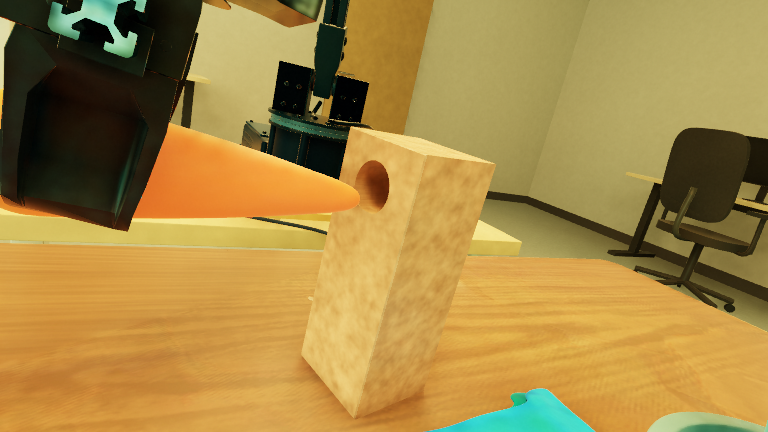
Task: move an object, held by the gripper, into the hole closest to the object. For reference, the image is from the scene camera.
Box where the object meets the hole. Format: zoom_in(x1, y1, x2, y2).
zoom_in(110, 80, 450, 420)
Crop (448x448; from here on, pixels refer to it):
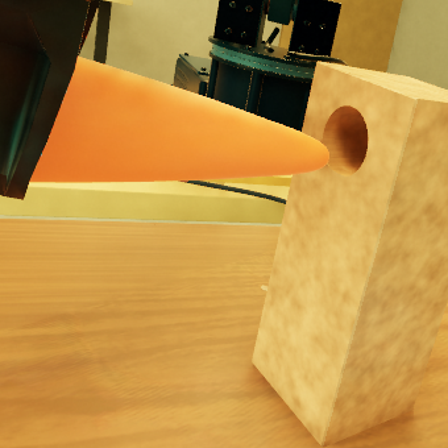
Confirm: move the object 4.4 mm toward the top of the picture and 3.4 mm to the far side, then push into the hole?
No. Swing the object's rear end 5° toward the bottom of the picture and 13° to the near side, pivoting on its leading end. Then make that move, and guide it straight in.
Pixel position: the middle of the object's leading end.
(328, 157)
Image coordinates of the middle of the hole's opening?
(344, 141)
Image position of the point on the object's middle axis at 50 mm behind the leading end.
(113, 128)
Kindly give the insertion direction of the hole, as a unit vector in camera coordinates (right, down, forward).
[0.74, -0.01, 0.67]
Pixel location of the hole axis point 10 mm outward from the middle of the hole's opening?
(314, 139)
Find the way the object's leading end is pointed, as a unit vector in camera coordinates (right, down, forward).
[0.87, 0.10, 0.49]
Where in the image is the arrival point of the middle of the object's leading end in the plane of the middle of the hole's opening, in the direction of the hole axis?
(352, 158)
